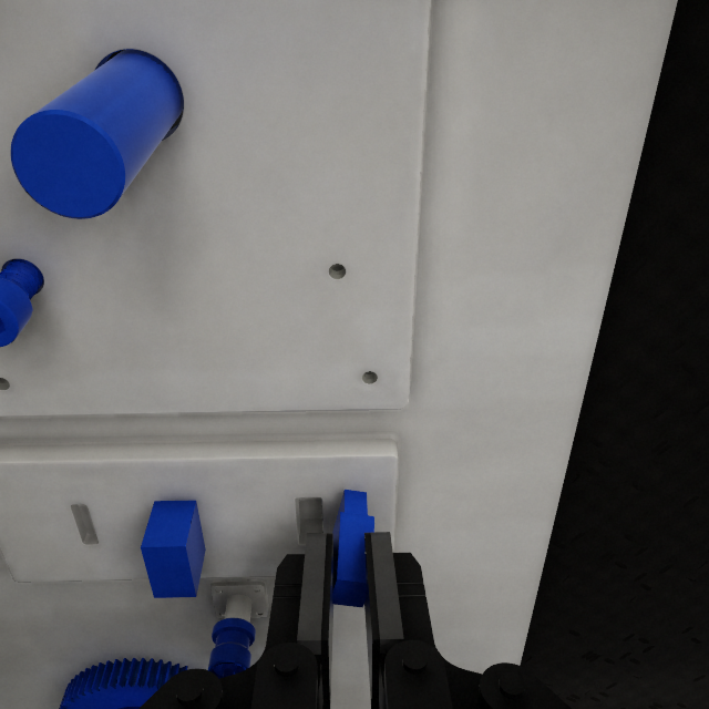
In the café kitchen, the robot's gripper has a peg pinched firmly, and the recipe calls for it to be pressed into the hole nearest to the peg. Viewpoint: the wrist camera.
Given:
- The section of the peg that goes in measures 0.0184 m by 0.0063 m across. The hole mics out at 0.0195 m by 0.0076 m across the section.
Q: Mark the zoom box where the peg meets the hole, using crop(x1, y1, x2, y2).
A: crop(280, 490, 470, 680)
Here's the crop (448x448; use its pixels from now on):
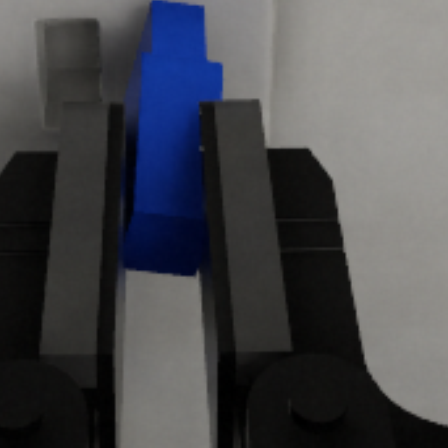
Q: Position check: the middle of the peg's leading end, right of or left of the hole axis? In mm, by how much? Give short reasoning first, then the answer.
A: Leading end at (162, 56), hole at (69, 76)
Gap along the axis ≈ 1.8 mm
Pushed straight in, it lands at (162, 45)
Its miss has a component of 92.5 px right
Scale that way ≈ 8.24 px/mm
Offset = 92.5 / 8.24 = 11.2 mm
Final answer: 11.2 mm right
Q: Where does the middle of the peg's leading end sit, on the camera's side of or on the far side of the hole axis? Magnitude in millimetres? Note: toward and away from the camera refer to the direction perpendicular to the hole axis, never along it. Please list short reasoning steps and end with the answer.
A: Leading end at (162, 56), hole at (69, 76)
Gap along the axis ≈ 1.8 mm
Pushed straight in, it lands at (162, 45)
Its miss has a component of 30.8 px towards the camera
Scale that way ≈ 5.69 px/mm
Offset = 30.8 / 5.69 = 5.4 mm
Final answer: 5.4 mm to the camera's side
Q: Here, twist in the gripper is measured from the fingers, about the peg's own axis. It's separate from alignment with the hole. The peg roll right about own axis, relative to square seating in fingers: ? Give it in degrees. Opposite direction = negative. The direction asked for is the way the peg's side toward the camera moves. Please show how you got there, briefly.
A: Across its leading end, its midline runs from (136, 53) to (188, 60)
Square in the fingers, that would run from (136, 56) to (188, 56)
So it's rolled about 12° right
Final answer: +12
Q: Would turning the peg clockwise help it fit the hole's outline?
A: No.
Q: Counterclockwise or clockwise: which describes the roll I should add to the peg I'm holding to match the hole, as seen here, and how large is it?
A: Counterclockwise, 12°.
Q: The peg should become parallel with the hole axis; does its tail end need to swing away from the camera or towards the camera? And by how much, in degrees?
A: 0°
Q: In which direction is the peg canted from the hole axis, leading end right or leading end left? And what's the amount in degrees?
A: 1° right
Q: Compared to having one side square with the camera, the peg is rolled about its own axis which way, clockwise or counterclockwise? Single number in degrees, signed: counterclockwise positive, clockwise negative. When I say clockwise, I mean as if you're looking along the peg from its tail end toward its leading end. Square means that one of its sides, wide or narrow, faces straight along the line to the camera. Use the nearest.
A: -12
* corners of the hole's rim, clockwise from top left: (34, 20), (98, 19), (102, 128), (42, 130)
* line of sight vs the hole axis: 48°
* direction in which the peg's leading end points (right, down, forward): [-0.02, -0.55, 0.83]
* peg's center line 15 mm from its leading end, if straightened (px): (165, 157)
